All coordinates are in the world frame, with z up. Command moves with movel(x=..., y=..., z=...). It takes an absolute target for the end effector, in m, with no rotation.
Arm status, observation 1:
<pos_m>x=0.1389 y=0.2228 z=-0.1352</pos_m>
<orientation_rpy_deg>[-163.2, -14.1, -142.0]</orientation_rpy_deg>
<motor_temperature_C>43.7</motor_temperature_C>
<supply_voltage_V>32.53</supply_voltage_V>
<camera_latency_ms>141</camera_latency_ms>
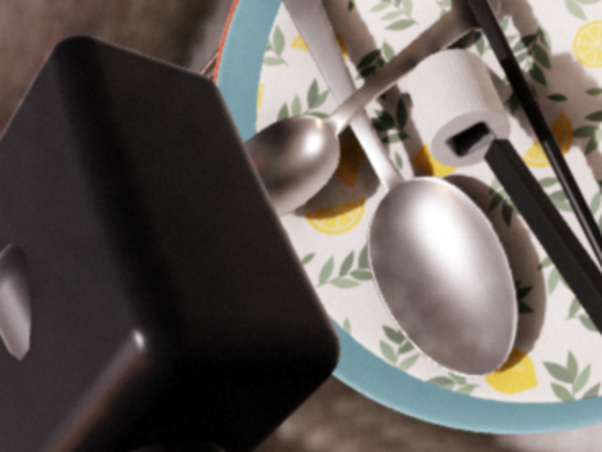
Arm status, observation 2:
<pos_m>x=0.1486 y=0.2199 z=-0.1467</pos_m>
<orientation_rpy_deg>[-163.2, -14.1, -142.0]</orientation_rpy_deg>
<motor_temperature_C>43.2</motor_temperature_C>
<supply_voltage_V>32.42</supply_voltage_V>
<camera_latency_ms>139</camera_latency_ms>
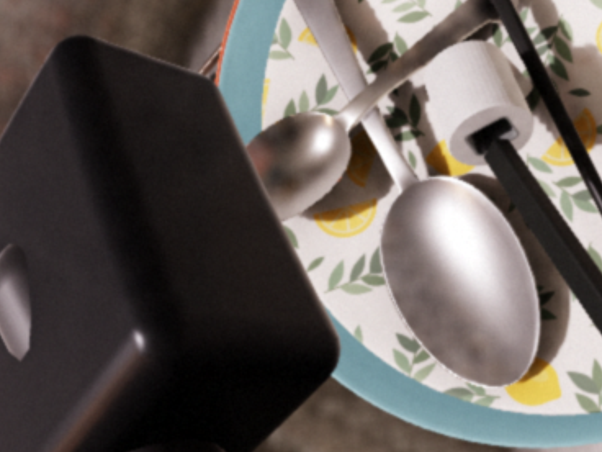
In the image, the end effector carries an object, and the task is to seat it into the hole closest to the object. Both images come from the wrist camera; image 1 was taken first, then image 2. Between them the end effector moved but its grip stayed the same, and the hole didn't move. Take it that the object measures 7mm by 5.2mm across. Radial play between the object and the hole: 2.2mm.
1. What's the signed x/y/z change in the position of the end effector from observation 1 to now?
x=0.0097 y=-0.0029 z=-0.0115
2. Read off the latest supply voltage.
32.42 V
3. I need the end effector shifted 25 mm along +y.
movel(x=0.1486, y=0.2449, z=-0.1467)
